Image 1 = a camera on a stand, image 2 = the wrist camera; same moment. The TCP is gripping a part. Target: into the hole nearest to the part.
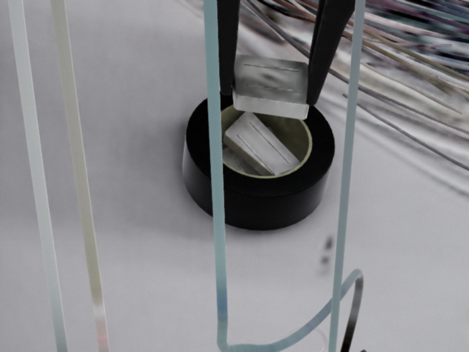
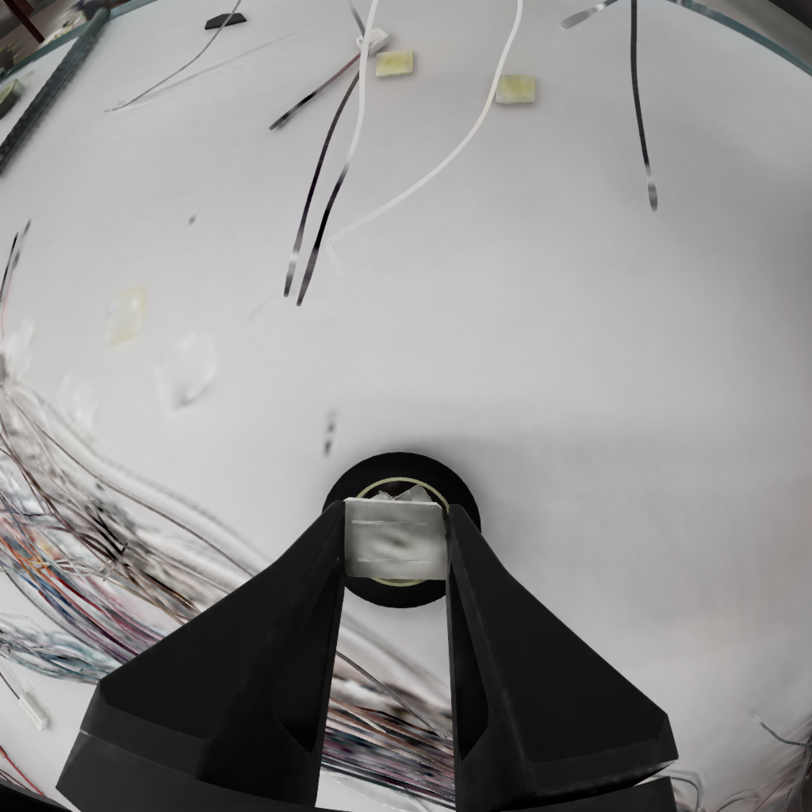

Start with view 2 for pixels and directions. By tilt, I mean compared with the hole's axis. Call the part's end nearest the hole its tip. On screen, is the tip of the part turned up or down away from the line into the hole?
down

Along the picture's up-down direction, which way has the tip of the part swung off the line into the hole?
Downward

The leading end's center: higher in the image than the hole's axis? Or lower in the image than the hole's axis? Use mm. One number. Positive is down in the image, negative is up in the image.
-5.2

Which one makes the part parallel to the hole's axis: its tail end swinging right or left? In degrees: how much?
0°
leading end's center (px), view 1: [267, 94]
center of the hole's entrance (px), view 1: [260, 138]
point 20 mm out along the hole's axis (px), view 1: [266, 102]
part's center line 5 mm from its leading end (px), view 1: [269, 85]
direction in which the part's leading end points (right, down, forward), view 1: [-0.09, 0.61, 0.79]
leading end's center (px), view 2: [397, 535]
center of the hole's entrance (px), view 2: [399, 533]
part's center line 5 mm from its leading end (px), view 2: [396, 538]
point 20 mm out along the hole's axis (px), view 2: [397, 546]
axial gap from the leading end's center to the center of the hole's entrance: 29.7 mm
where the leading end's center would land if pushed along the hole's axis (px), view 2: [401, 518]
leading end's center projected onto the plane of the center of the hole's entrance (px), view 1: [258, 148]

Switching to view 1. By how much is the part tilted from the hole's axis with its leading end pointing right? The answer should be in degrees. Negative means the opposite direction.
0
